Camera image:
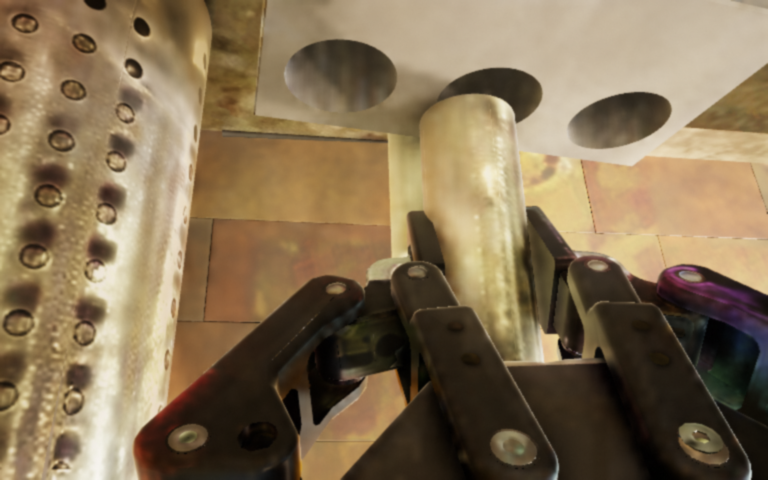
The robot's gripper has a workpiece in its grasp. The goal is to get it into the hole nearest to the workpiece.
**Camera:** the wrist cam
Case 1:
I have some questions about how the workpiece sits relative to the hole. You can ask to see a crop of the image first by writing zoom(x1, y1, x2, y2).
zoom(250, 20, 610, 380)
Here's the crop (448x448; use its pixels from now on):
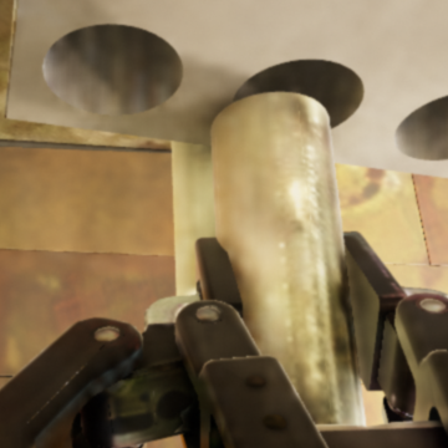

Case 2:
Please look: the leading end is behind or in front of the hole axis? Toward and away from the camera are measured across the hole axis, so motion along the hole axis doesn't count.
Behind

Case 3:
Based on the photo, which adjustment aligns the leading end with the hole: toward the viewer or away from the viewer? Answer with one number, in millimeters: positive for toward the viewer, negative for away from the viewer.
7

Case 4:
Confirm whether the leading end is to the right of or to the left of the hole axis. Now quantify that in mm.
Left, 7 mm

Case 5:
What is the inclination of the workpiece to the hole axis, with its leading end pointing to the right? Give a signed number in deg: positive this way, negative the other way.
0

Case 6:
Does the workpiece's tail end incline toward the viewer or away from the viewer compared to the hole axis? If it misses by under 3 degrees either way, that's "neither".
neither

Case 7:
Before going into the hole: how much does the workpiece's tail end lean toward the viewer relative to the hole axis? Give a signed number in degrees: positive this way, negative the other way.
-1

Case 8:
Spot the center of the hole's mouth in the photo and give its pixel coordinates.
(296, 102)

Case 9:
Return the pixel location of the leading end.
(269, 125)

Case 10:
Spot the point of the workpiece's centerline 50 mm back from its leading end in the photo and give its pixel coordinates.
(285, 312)

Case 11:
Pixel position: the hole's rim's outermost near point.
(294, 60)

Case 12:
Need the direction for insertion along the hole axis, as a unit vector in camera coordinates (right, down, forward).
[-0.02, -0.92, 0.39]

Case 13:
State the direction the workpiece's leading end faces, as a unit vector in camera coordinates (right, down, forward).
[-0.02, -0.93, 0.37]

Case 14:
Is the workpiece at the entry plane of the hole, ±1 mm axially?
Yes

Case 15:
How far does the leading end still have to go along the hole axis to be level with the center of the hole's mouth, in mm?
1 mm

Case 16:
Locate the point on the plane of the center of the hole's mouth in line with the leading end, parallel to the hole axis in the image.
(268, 122)
